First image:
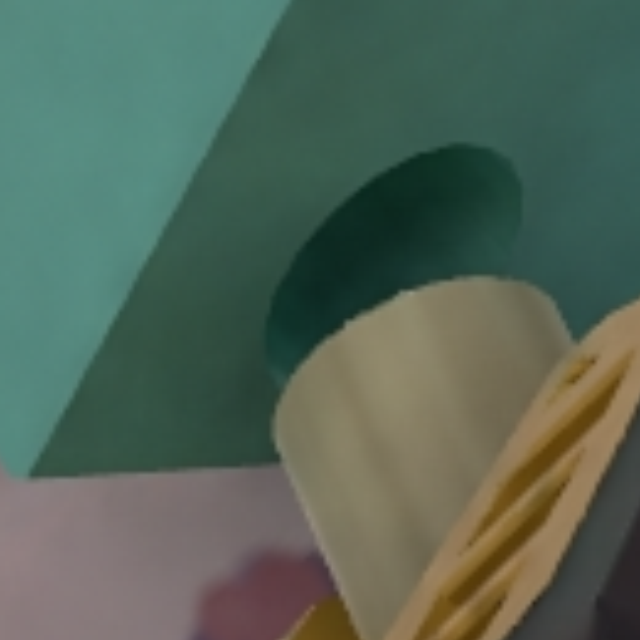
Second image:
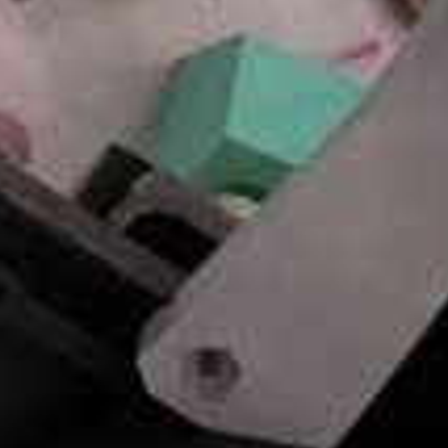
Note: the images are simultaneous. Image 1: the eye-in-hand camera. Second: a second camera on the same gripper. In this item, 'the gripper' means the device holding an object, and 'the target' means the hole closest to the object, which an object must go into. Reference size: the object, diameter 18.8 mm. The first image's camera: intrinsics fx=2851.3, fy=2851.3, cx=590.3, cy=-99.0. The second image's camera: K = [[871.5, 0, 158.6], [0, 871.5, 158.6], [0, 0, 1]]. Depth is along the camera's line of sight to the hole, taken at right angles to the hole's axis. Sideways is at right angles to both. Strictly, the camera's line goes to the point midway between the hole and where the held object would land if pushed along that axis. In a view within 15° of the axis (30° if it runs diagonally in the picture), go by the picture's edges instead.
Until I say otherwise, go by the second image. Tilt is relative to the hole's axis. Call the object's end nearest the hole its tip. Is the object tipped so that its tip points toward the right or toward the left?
Its tip points toward the right.
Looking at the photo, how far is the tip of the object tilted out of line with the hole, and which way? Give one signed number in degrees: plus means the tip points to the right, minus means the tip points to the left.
9°
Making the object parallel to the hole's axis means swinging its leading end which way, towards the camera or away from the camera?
towards
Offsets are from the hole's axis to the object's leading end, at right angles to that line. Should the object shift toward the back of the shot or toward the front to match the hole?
Toward the back
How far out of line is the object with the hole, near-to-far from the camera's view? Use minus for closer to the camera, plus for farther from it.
-2.8 mm
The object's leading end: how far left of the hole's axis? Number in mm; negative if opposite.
1.7
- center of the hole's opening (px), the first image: [396, 274]
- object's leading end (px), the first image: [416, 372]
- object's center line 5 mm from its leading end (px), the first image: [447, 438]
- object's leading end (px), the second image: [234, 224]
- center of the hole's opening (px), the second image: [244, 208]
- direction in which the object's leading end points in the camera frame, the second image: [0.32, -0.63, 0.71]
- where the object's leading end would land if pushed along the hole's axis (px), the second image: [238, 201]
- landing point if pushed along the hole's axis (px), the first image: [355, 308]
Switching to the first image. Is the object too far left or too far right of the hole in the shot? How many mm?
Left, 3.3 mm
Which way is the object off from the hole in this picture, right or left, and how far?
Left, 3.3 mm
